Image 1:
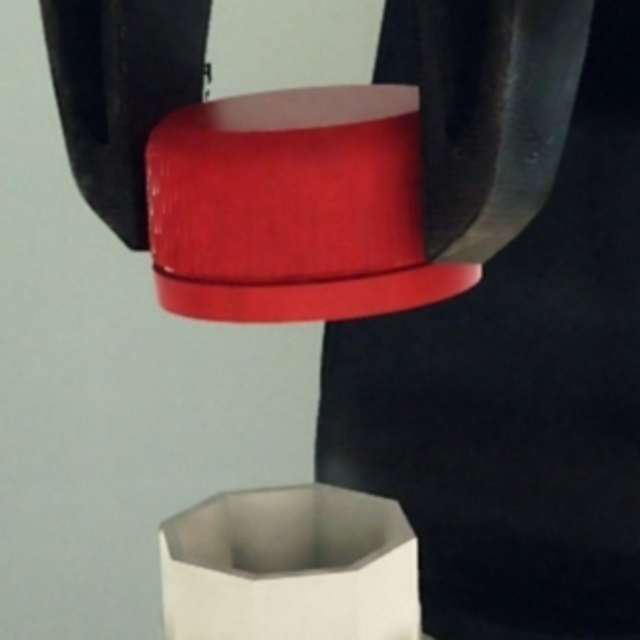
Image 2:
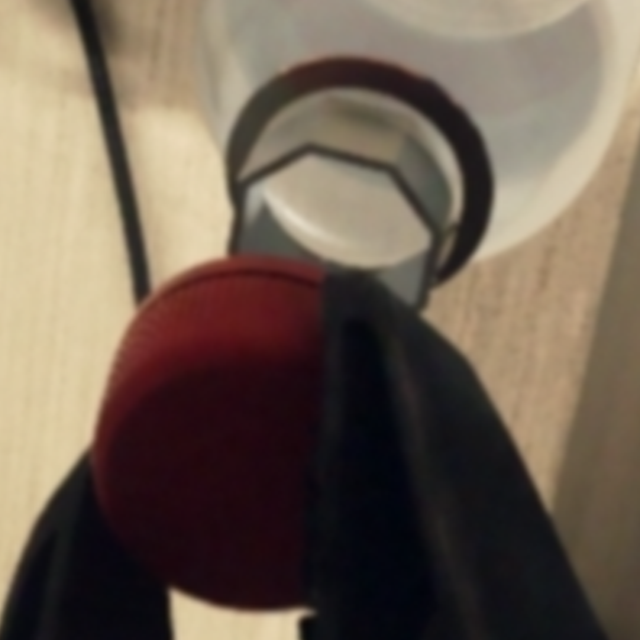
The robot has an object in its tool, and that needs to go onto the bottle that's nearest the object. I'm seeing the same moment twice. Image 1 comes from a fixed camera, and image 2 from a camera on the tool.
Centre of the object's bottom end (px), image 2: [264, 390]
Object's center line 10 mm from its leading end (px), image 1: [310, 181]
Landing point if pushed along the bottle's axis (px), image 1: [327, 531]
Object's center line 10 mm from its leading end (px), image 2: [252, 447]
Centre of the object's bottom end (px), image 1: [319, 285]
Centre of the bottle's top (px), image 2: [331, 244]
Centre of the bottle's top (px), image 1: [286, 529]
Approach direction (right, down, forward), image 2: [0.29, -0.31, 0.90]
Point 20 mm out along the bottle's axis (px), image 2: [294, 336]

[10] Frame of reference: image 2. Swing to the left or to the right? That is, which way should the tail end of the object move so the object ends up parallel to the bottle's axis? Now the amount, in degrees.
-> 5.8 deg left

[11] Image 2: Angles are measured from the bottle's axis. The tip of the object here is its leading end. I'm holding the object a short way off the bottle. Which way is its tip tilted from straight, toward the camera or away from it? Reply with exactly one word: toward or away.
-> away

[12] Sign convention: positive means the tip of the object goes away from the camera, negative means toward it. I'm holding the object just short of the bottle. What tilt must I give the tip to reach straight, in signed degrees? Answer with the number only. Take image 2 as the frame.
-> -3.1
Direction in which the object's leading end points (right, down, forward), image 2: [0.18, -0.30, 0.94]
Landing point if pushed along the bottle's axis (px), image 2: [313, 270]
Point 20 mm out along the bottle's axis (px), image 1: [278, 335]

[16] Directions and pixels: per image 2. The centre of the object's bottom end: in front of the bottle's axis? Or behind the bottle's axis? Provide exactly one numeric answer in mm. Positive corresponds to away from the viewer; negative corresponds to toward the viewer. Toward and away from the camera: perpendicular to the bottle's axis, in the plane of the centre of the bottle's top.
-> 4.0

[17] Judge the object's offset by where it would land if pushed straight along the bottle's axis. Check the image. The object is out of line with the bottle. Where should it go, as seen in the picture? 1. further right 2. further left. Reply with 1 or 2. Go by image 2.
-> 1
